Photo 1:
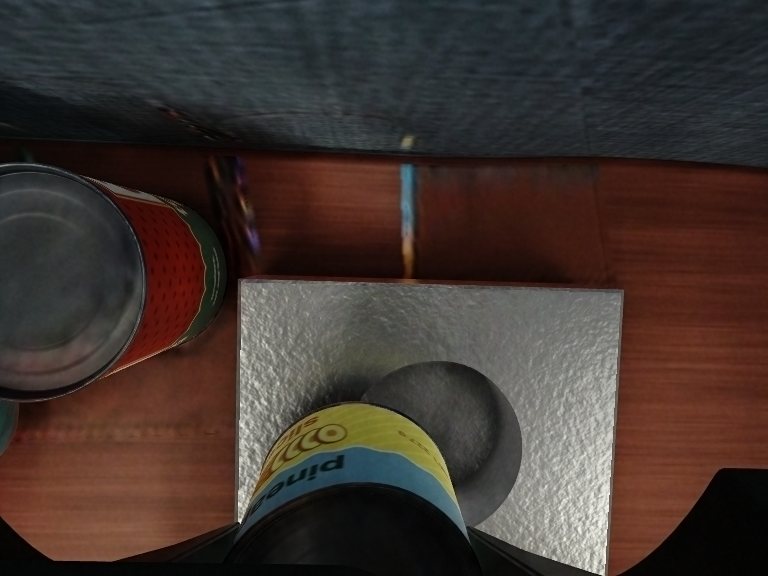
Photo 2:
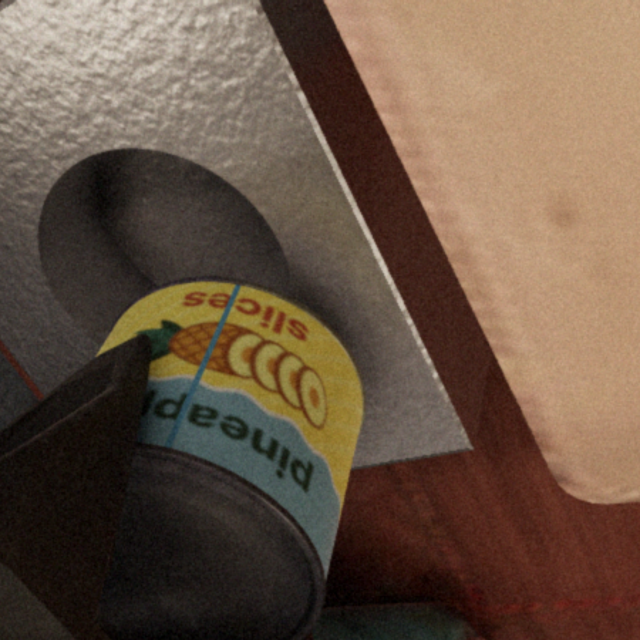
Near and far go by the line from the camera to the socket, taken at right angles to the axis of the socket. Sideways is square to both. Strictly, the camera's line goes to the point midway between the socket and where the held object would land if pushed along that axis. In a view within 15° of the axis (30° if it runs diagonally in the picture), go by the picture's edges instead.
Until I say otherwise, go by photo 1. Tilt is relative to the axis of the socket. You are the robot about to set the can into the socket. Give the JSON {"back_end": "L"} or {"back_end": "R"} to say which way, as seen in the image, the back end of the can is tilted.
{"back_end": "L"}

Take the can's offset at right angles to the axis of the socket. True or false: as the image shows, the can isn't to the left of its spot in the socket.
False

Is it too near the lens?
No

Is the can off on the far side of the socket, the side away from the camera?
Yes

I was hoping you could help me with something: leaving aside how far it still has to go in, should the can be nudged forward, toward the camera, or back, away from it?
forward

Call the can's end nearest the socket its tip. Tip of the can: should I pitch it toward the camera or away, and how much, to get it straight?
Away, 3.9°

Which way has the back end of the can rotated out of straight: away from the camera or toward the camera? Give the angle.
Away from the camera, 3.9°

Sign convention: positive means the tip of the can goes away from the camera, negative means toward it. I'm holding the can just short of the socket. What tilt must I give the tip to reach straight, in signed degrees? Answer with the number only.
3.9
